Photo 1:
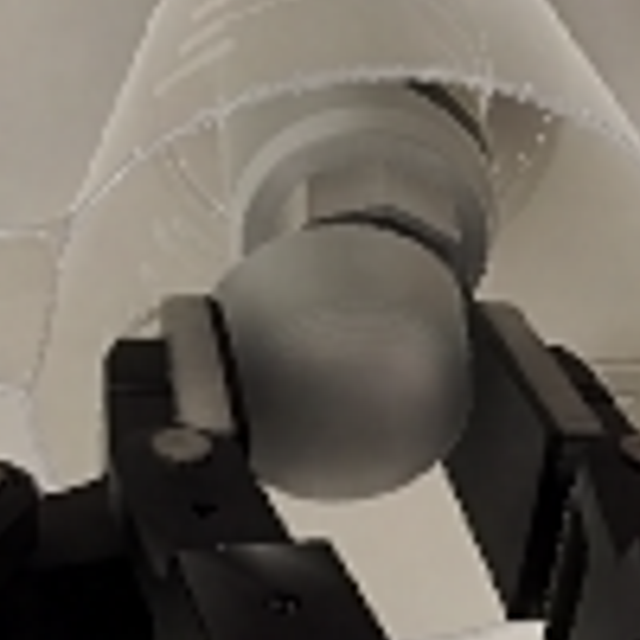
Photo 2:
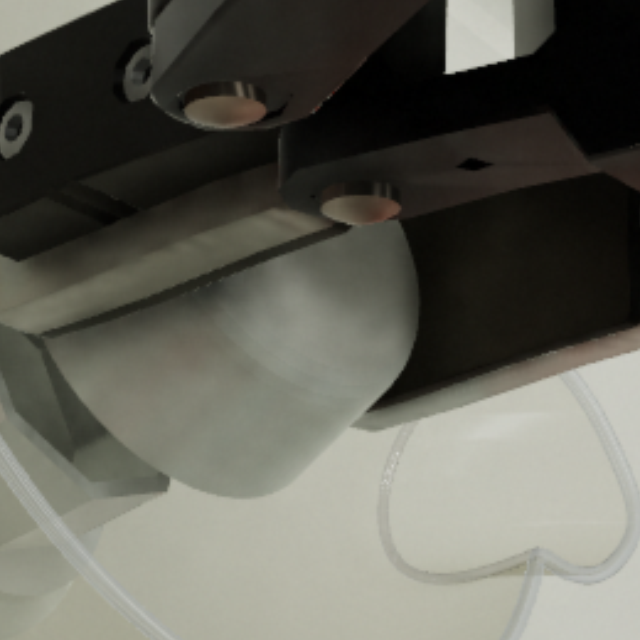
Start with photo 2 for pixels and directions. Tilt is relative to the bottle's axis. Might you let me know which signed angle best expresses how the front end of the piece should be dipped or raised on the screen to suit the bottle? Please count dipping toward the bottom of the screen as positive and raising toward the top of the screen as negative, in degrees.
-7.7°
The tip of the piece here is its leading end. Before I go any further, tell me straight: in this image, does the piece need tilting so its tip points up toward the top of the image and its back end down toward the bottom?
Yes
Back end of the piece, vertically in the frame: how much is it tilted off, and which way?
7.7°, up
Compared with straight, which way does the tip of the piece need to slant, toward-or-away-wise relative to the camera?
Toward the camera
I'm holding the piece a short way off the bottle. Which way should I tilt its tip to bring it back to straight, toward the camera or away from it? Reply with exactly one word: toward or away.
toward
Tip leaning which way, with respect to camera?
Away from the camera.
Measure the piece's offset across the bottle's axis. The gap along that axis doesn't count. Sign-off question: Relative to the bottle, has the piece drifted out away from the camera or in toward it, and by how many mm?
Out away from the camera, 4.8 mm
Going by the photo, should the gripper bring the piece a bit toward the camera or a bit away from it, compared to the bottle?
A bit toward the camera, 4.8 mm.
